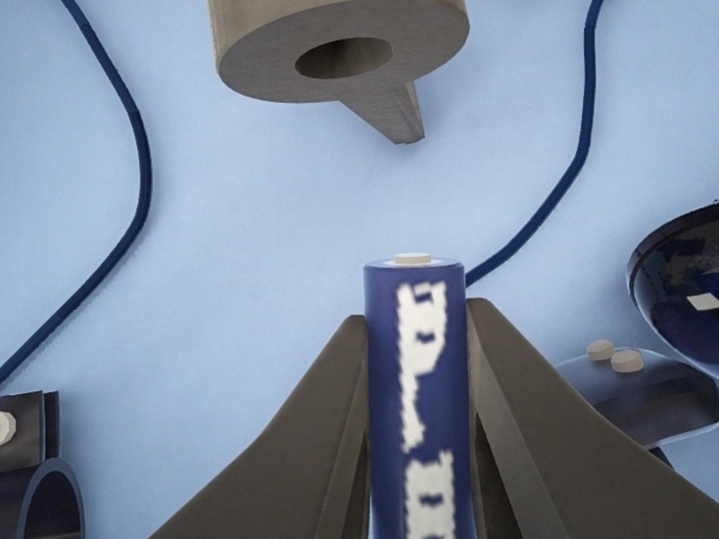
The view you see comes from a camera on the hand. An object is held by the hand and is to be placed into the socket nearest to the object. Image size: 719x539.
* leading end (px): (412, 254)
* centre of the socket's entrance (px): (345, 59)
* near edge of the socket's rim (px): (340, 39)
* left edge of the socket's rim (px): (295, 69)
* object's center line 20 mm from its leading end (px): (418, 403)
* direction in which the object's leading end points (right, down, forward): [-0.04, -1.00, 0.05]
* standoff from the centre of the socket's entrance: 30.2 mm
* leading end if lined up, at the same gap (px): (381, 261)
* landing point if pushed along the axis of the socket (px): (373, 51)
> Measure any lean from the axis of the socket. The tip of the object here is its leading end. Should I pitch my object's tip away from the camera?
Yes.
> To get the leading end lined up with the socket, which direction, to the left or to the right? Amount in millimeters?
left, 4.4 mm
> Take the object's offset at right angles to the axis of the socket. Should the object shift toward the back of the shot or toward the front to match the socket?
Toward the back
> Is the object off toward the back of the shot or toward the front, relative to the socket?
Toward the front
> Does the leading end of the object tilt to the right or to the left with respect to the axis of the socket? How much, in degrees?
right, 8 degrees
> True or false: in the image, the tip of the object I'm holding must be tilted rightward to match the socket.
False
